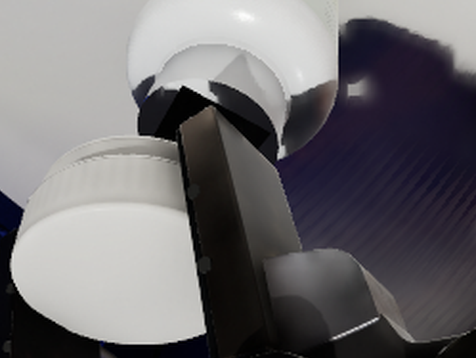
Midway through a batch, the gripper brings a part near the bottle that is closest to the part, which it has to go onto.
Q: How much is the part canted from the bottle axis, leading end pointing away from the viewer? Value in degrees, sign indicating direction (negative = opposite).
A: 8

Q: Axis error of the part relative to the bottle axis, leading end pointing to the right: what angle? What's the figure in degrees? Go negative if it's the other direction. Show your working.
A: Leading end at (136, 213)
10 mm back along its center line: (132, 256)
If it were straight, that would be at (116, 256)
The difference has a component of 15.1 px to the right
At about 5.88 px/mm, that's 15.1 / 5.88 = 2.6 mm
Its rear end leans asin(2.6 / 10) = 15° that way, so its leading end points to the left
Final answer: -15
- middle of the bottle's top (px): (206, 140)
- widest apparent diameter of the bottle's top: 145 px
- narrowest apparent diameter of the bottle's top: 106 px
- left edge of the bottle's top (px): (138, 112)
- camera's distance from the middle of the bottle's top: 10.6 cm
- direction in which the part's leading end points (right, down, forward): [0.03, -0.61, 0.79]
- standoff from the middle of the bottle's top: 25.2 mm
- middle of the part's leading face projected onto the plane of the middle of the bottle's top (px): (175, 127)
